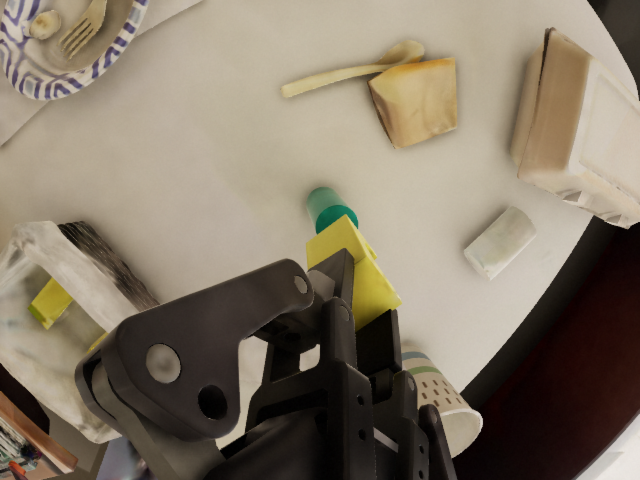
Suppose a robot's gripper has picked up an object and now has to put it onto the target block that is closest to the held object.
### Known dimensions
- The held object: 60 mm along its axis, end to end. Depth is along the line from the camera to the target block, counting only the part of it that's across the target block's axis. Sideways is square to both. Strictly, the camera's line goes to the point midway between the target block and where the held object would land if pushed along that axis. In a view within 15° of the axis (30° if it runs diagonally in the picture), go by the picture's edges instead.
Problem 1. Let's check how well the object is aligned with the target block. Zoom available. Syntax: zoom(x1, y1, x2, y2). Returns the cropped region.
zoom(240, 130, 420, 310)
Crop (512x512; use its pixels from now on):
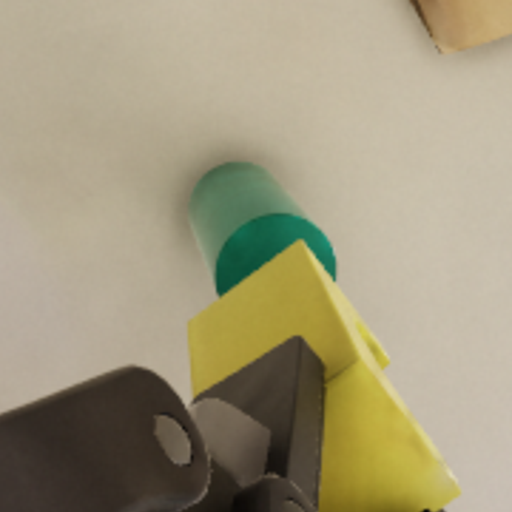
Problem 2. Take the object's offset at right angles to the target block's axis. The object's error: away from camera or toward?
Away from the camera.
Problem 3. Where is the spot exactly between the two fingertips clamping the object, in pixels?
(328, 453)
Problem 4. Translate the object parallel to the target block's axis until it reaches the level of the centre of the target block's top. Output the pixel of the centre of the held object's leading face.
(267, 299)
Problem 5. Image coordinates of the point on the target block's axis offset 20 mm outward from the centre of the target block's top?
(294, 304)
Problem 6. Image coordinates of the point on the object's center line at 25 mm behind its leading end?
(301, 384)
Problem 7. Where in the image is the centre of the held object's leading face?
(284, 333)
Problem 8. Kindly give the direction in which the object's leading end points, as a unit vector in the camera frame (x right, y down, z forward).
[-0.07, -0.35, 0.93]
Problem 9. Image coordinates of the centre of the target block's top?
(277, 274)
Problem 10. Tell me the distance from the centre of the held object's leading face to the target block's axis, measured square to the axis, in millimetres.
6 mm
